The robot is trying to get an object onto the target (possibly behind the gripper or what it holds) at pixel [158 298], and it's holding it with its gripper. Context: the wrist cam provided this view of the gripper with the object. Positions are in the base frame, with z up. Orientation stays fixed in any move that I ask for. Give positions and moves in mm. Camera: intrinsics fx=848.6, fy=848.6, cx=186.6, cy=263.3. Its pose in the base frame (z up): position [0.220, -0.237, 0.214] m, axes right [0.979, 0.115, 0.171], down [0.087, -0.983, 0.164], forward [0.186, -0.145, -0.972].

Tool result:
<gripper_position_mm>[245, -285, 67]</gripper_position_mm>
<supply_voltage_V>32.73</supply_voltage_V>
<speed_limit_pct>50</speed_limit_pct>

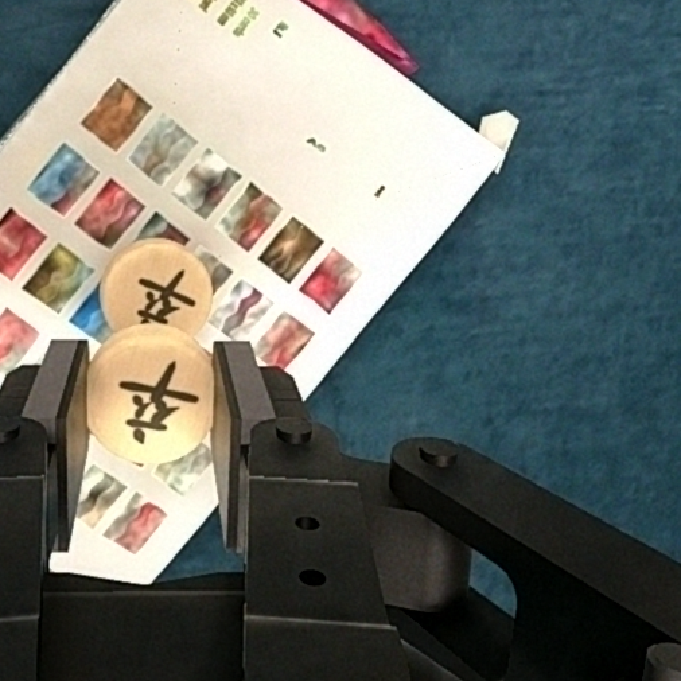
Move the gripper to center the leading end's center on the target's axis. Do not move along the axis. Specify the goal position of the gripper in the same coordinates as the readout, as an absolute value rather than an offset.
[249, -273, 67]
